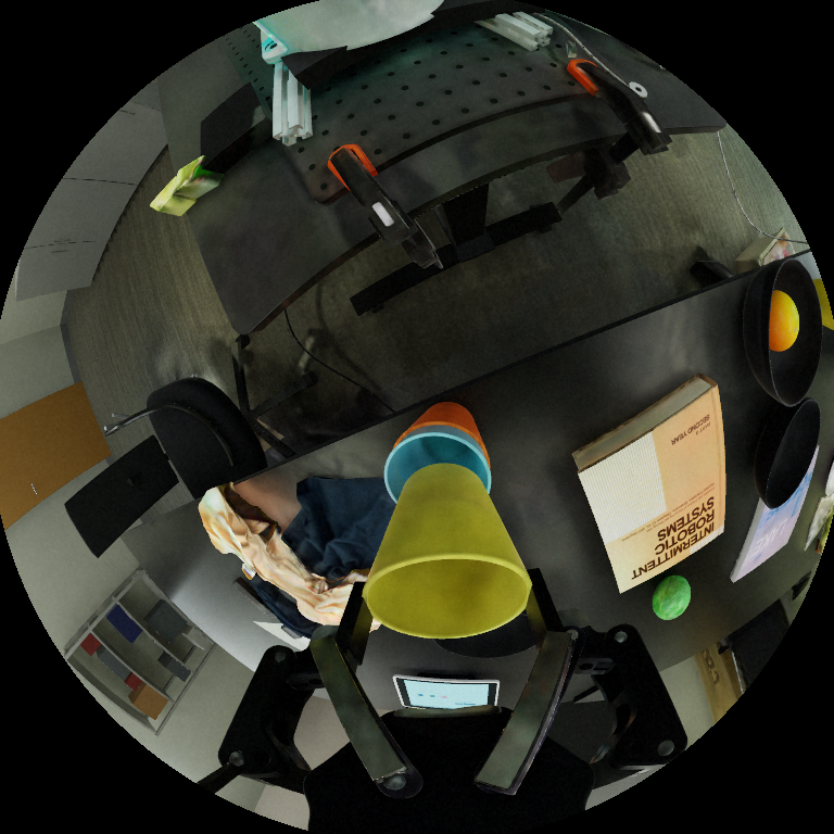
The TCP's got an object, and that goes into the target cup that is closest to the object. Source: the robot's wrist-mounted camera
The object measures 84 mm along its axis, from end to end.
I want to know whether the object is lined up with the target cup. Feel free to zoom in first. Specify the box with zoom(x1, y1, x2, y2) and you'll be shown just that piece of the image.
zoom(330, 350, 600, 620)
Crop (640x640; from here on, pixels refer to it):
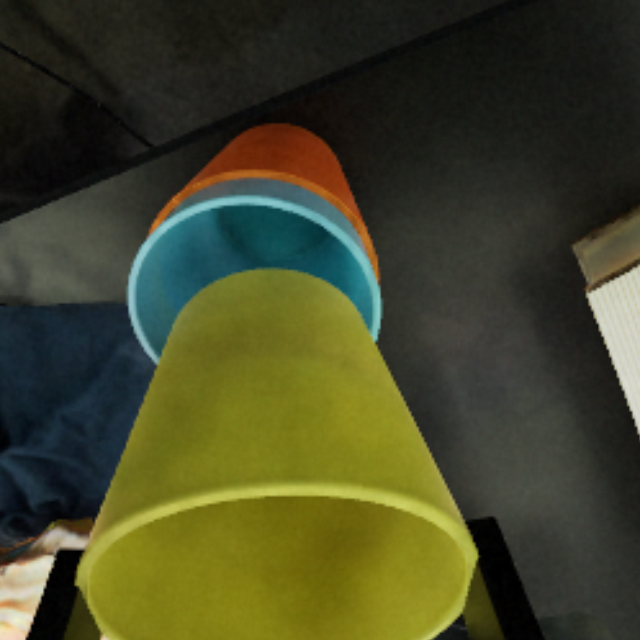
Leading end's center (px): x=268, y=347
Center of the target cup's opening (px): x=251, y=314
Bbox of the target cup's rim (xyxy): [135, 204, 373, 404]
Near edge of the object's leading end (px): x=285, y=266
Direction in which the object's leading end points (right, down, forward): [0.04, -0.40, 0.92]
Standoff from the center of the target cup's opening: 17.3 mm
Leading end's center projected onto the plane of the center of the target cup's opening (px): x=273, y=314
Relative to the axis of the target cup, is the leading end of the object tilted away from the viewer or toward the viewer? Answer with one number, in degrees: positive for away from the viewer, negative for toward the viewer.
-1.3
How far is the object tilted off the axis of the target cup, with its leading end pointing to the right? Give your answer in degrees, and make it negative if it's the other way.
-8.0
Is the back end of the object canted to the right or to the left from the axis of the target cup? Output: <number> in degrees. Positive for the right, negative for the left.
8.0
